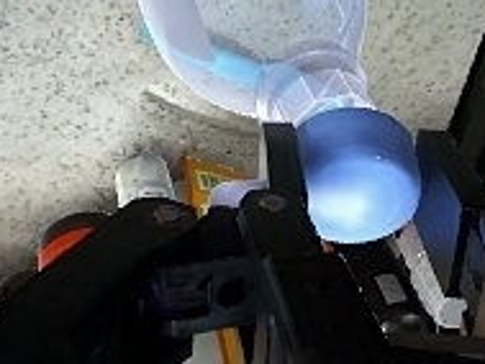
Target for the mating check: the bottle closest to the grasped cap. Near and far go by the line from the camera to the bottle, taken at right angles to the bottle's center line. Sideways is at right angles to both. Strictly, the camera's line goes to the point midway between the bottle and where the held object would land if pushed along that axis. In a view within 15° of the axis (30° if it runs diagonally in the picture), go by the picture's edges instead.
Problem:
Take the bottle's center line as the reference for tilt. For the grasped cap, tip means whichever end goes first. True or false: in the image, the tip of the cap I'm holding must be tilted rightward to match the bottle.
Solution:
False
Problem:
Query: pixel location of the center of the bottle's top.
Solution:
(331, 134)
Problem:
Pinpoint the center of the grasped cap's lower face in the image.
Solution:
(347, 156)
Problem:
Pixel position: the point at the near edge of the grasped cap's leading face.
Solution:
(324, 110)
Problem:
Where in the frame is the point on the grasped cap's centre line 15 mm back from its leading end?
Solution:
(354, 201)
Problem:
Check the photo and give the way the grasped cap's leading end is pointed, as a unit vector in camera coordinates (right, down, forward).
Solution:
[0.02, -0.60, 0.80]
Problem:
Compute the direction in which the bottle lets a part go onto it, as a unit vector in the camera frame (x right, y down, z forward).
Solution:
[-0.24, -0.56, 0.80]
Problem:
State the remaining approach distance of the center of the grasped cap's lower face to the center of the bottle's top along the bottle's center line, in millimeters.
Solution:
12.6 mm
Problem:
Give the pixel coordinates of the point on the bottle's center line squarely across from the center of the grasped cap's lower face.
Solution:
(349, 165)
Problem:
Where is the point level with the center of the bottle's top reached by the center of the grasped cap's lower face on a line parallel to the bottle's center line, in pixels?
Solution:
(330, 125)
